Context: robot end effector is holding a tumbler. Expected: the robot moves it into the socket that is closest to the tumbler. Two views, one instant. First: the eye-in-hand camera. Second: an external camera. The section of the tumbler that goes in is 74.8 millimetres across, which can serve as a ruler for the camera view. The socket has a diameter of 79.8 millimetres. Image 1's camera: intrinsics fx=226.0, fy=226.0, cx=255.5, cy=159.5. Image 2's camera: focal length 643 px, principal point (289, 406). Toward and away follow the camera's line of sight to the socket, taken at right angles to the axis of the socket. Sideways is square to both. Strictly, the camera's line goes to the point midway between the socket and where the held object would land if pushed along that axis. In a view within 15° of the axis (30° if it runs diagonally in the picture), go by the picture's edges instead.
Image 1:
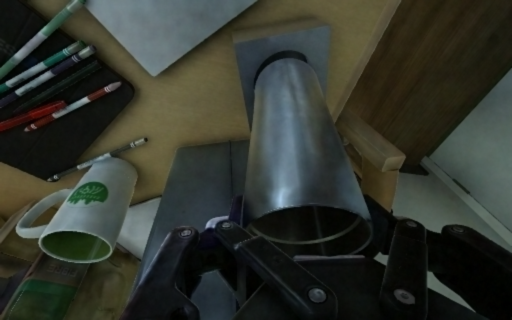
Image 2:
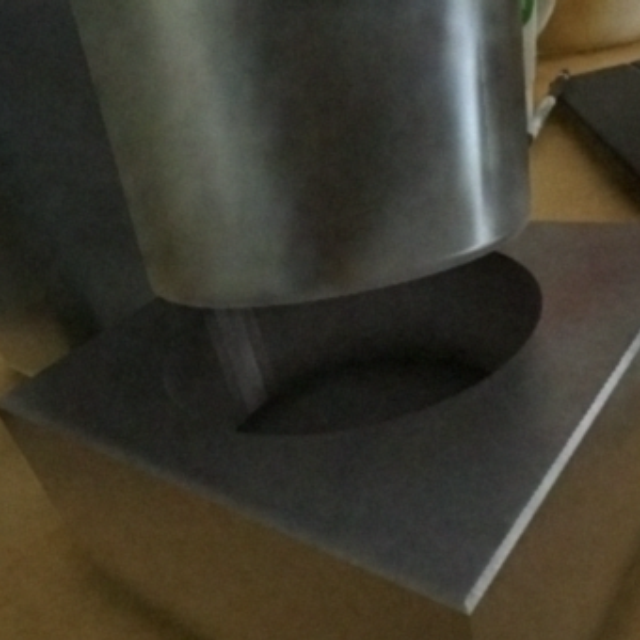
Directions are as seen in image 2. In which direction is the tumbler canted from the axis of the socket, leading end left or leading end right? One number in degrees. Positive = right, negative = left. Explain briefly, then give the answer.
Leading end at (334, 252)
30 mm back along its center line: (308, 90)
If it were straight, that would be at (300, 93)
The difference has a component of 9.1 px right
At about 5.59 px/mm, that's 9.1 / 5.59 = 1.6 mm
Its back end leans asin(1.6 / 30) = 3° that way, so its leading end points left
Final answer: -3
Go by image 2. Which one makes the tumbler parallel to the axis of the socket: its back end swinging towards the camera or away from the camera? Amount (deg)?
Towards, 10°
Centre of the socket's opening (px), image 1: (285, 84)
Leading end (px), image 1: (286, 89)
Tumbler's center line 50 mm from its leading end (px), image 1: (289, 112)
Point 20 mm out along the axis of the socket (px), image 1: (288, 91)
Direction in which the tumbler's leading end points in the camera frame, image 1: [0.03, -0.71, 0.70]
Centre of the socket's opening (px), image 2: (341, 318)
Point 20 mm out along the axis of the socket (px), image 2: (321, 228)
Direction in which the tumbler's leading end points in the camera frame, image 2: [0.19, 0.90, 0.40]
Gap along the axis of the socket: 14.3 mm
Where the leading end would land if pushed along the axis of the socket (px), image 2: (348, 314)
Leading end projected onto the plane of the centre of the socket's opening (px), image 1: (283, 84)
